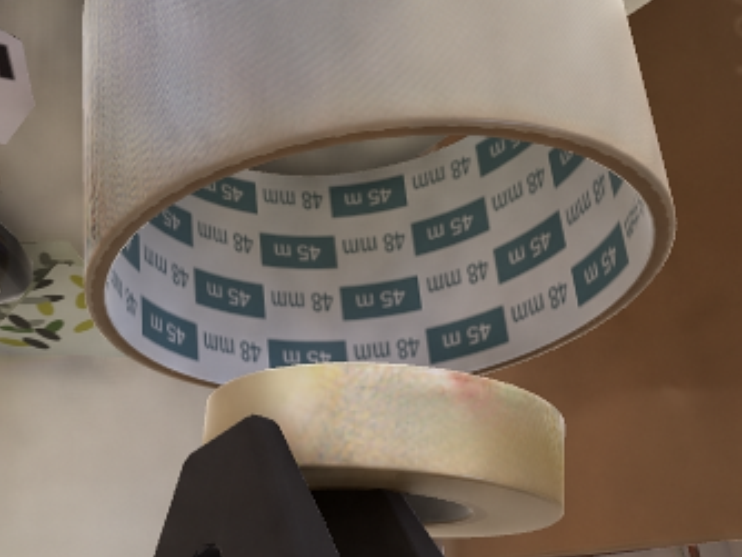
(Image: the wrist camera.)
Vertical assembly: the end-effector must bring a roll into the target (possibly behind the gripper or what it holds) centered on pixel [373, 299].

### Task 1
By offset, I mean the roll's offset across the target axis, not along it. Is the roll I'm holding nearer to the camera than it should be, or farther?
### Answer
It's nearer than it should be.
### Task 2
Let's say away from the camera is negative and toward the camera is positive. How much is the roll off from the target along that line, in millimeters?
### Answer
+1.6 mm
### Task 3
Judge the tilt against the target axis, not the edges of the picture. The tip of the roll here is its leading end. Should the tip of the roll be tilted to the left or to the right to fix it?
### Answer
The tip should be tilted to the left.
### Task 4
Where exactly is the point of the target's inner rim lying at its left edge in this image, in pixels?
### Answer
(117, 332)
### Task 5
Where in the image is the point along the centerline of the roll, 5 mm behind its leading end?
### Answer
(379, 454)
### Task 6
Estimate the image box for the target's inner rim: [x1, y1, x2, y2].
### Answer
[108, 138, 651, 393]
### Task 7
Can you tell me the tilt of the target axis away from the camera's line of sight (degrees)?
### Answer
64.2
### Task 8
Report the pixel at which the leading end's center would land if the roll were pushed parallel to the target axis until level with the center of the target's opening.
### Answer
(366, 295)
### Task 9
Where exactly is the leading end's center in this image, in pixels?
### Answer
(381, 418)
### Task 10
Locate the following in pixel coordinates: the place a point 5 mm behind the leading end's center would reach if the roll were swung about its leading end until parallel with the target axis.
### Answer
(385, 453)
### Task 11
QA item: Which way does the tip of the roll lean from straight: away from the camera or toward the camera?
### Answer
The tip leans 2.8° toward the camera.
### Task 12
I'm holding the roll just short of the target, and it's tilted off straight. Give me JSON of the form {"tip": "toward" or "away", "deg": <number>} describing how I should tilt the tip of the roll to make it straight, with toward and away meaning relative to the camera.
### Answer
{"tip": "away", "deg": 2.8}
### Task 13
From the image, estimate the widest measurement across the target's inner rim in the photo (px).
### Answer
550
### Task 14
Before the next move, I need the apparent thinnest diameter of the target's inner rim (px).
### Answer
246
